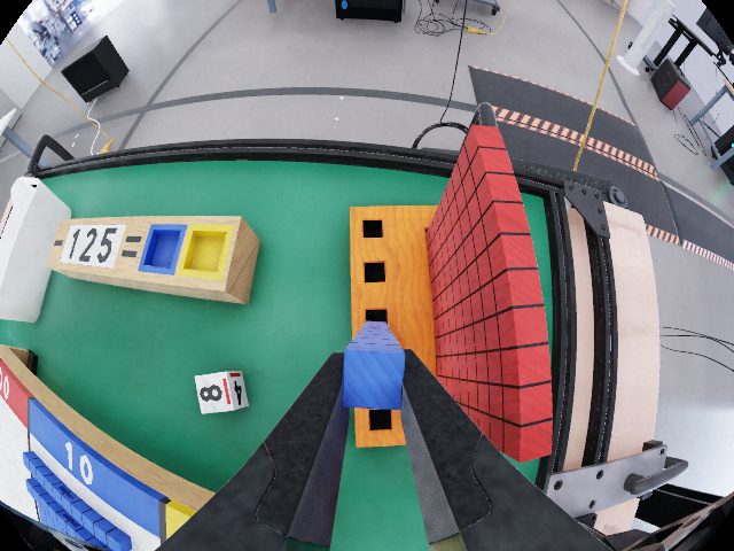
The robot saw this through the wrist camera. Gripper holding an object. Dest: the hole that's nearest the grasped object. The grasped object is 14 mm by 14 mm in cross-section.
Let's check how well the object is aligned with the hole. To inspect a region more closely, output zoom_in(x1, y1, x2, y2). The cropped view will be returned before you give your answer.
zoom_in(320, 290, 440, 410)
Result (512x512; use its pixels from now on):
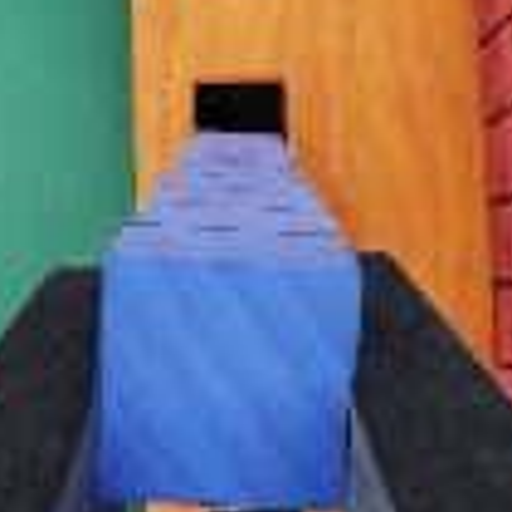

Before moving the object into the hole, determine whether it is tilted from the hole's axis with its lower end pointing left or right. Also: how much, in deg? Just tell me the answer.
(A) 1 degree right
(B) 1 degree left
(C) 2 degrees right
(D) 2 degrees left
C

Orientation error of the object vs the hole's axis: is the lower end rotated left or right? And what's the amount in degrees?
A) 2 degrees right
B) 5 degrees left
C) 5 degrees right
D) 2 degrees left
A

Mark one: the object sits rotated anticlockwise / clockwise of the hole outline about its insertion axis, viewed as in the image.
clockwise

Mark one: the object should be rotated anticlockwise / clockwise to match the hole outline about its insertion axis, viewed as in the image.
anticlockwise

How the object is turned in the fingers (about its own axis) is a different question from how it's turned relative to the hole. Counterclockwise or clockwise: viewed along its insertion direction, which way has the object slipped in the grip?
It has slipped clockwise in the grip.

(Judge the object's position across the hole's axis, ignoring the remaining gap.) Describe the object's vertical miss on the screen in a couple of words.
Too far down

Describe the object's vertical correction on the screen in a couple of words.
Move it up

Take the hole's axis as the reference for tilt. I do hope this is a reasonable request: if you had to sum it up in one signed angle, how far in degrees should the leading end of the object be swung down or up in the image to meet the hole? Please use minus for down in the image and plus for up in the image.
-11°

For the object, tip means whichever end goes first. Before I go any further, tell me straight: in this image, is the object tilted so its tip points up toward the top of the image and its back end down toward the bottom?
Yes
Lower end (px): [236, 176]
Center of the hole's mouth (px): [241, 126]
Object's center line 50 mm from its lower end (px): [234, 209]
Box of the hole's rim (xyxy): [191, 76, 292, 177]

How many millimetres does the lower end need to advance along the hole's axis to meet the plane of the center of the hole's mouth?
Unclear when looking along the axis: probably 0 to 14 mm. A look from the side would settle it.
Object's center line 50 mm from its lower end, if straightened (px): [248, 135]
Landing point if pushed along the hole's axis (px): [235, 179]
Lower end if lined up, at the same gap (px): [242, 122]
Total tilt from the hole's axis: 11 degrees
